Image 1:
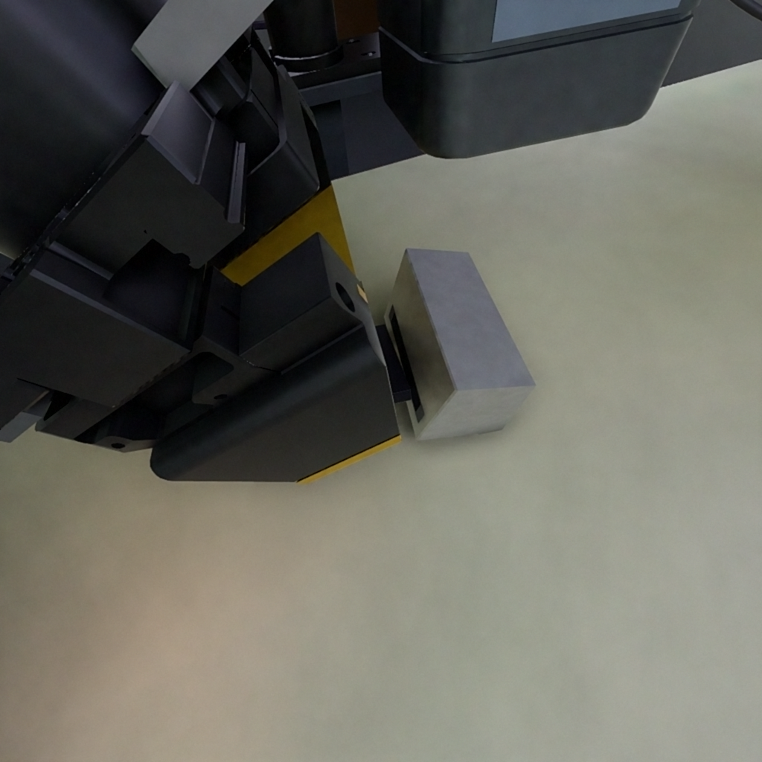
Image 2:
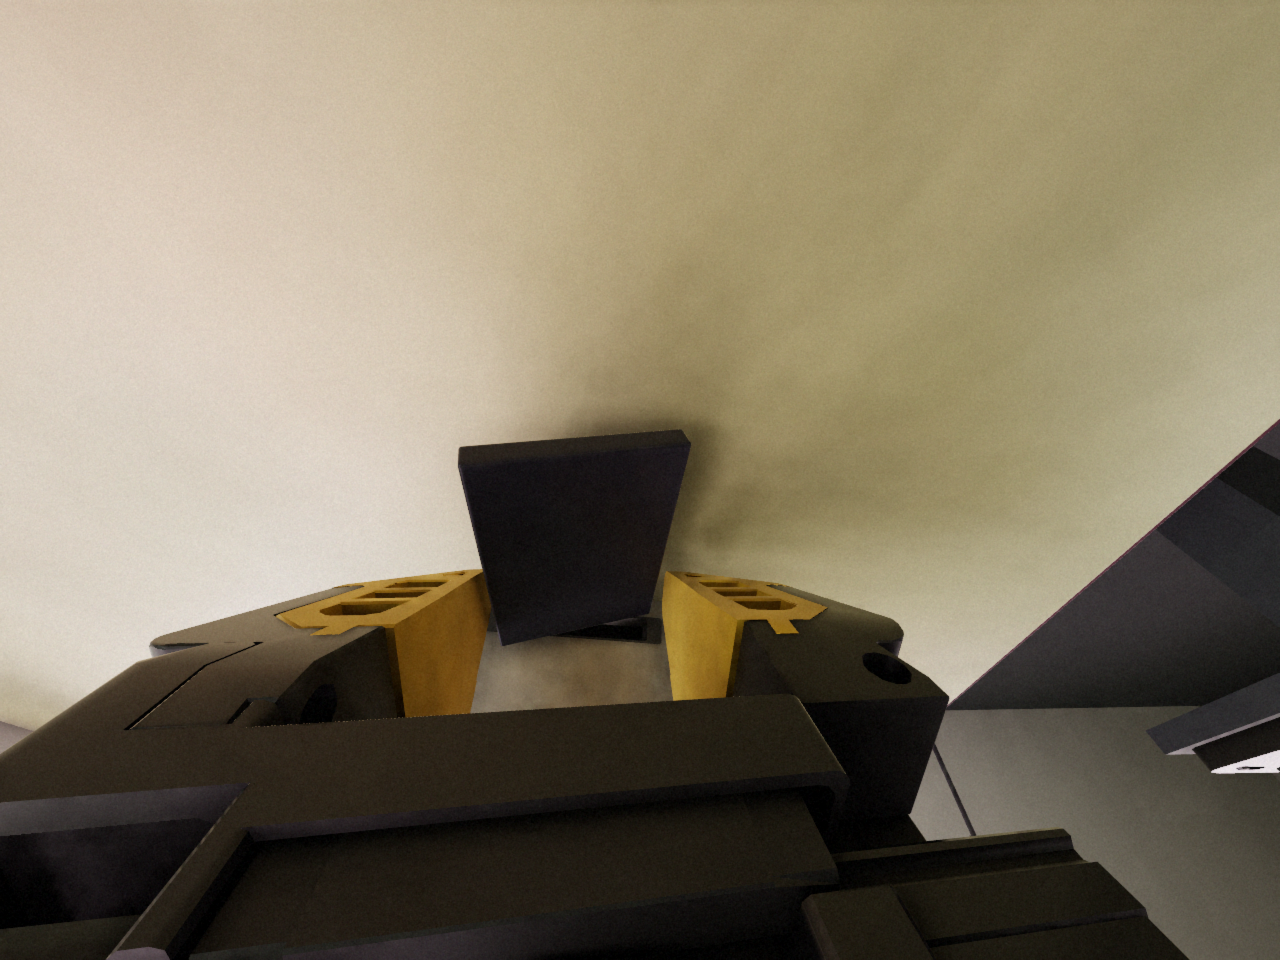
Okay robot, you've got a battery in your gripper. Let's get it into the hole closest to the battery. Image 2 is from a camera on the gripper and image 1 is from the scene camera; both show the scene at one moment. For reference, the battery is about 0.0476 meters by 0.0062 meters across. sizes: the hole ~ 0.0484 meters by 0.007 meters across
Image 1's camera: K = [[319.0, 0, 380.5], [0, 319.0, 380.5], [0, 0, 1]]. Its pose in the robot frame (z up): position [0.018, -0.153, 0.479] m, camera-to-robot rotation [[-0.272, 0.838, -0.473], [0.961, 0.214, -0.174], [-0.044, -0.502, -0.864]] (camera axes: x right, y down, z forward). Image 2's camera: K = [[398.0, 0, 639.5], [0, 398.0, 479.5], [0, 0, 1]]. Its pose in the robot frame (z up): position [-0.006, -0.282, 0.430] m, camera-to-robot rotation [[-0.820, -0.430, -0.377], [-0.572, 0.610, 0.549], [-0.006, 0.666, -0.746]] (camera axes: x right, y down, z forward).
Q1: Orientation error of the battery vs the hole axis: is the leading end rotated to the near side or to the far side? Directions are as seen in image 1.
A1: Near side
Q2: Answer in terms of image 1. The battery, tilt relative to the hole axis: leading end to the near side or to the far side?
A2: Near side
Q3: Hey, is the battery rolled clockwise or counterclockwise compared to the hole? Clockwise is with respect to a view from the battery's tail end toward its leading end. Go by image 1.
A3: Counterclockwise
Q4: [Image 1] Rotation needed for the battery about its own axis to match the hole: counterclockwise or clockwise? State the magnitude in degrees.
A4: Clockwise, 18 degrees
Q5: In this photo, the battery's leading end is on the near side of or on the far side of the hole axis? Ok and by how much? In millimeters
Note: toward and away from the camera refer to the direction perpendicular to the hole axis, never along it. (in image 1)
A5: Far side, 1 mm
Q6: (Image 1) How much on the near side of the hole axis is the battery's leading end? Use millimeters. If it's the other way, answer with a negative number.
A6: -1
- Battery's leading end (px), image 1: [397, 357]
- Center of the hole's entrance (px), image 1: [404, 358]
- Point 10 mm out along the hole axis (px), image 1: [382, 359]
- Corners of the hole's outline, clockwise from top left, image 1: [394, 312], [421, 404], [415, 412], [390, 322]
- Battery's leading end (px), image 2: [577, 621]
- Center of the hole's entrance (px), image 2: [574, 624]
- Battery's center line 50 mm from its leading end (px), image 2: [580, 514]
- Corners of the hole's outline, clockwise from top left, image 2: [501, 607], [647, 619], [646, 641], [496, 629]
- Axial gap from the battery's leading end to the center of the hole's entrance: 3 mm
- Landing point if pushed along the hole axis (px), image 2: [577, 623]
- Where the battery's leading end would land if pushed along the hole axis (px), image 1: [403, 357]
